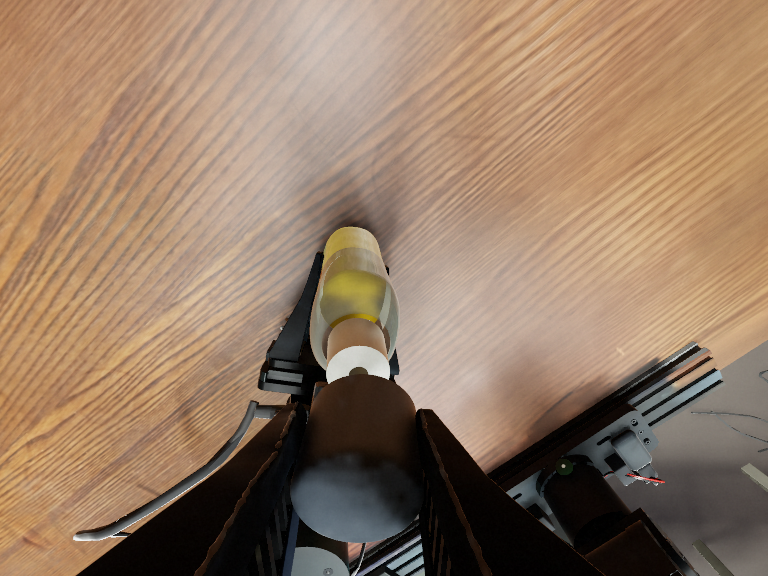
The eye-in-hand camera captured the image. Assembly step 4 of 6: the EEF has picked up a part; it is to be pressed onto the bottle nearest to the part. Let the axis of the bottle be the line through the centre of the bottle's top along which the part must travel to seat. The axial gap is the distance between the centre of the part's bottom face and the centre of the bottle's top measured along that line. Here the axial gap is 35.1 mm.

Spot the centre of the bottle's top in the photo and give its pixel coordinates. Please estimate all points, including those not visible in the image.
(358, 375)
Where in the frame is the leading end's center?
(363, 418)
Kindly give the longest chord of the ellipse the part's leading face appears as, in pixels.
106
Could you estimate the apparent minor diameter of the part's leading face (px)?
84
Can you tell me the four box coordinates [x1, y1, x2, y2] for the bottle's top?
[326, 347, 390, 400]
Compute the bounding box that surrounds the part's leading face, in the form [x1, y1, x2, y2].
[310, 374, 416, 459]
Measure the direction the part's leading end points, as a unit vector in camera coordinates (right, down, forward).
[0.00, -0.36, 0.93]
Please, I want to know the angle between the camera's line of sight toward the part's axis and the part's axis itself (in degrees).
42
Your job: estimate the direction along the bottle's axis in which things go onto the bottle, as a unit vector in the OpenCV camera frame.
[-0.11, -0.36, 0.93]
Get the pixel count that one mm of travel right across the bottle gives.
2.5
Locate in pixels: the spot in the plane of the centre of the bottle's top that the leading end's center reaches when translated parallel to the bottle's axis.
(358, 355)
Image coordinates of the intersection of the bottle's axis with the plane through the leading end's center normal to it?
(362, 442)
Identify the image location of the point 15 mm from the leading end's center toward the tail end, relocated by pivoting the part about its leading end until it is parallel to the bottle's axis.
(366, 460)
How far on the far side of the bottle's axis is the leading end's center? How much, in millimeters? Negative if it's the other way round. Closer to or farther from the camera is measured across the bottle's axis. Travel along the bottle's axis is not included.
-9.1
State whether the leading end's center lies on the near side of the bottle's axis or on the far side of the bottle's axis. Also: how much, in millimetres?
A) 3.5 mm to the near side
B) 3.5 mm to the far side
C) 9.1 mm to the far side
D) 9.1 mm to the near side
D
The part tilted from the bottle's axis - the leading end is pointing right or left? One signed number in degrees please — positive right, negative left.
6
